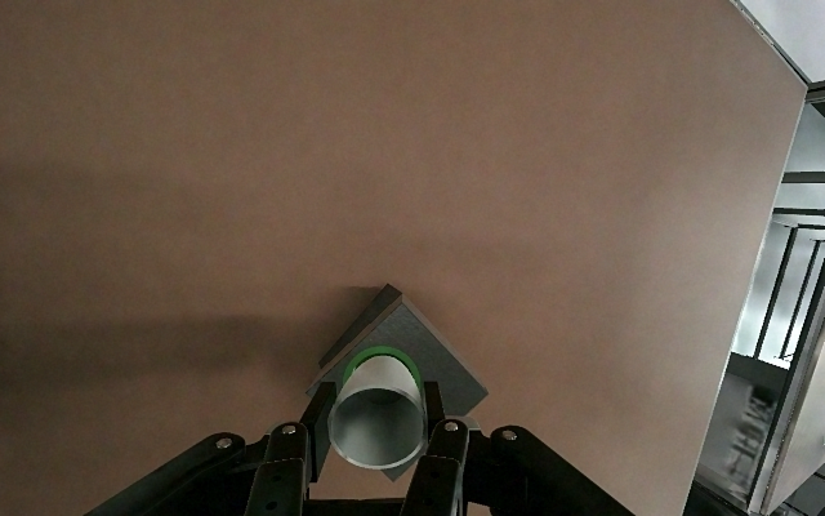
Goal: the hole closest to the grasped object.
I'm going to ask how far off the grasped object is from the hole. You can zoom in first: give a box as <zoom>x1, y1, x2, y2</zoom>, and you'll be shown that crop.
<zoom>260, 230, 500, 470</zoom>
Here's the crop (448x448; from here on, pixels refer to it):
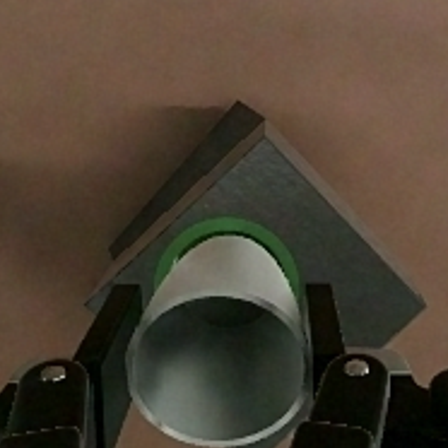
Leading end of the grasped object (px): [229, 276]
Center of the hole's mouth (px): [226, 289]
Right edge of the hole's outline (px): [285, 299]
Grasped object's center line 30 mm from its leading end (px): [221, 352]
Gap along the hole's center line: 36 mm
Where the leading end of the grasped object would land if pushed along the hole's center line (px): [236, 233]

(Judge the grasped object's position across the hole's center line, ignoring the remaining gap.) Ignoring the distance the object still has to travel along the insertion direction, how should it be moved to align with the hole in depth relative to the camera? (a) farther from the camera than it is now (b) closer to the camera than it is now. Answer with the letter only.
a

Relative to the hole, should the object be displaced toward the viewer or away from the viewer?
Away from the viewer

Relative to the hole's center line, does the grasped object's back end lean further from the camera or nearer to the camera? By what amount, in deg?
Further, 12°

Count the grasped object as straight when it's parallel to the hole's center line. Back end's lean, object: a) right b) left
a

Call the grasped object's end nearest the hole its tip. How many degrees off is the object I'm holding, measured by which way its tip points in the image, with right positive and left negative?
-2°
